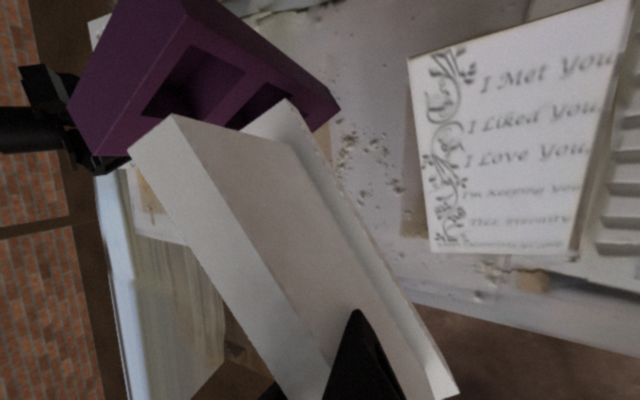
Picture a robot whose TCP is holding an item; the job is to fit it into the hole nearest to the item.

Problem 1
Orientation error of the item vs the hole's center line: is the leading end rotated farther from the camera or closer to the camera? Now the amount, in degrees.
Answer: 6 deg closer
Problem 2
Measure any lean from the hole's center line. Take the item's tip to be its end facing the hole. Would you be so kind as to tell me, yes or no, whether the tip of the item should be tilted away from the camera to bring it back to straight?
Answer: Yes
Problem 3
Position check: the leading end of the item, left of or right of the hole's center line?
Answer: right
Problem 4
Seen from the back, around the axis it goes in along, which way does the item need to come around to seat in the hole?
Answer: Counterclockwise
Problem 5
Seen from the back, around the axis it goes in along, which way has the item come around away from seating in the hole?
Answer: Clockwise
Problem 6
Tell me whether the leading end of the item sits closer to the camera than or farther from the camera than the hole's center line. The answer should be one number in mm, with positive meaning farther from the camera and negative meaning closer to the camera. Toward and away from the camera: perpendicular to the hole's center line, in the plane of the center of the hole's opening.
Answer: +0.6
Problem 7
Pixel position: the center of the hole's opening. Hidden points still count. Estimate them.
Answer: (259, 110)
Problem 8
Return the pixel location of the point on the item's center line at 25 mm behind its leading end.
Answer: (284, 147)
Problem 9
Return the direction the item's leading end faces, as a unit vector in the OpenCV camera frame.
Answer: [-0.51, -0.86, -0.06]
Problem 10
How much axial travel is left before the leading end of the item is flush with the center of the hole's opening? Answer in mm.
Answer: 9.9 mm
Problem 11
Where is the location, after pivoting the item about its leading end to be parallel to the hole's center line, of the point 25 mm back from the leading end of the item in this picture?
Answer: (283, 146)
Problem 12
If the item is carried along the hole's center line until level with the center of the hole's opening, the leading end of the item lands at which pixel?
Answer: (261, 109)
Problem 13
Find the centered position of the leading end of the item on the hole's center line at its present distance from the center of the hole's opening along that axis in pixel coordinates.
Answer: (265, 121)
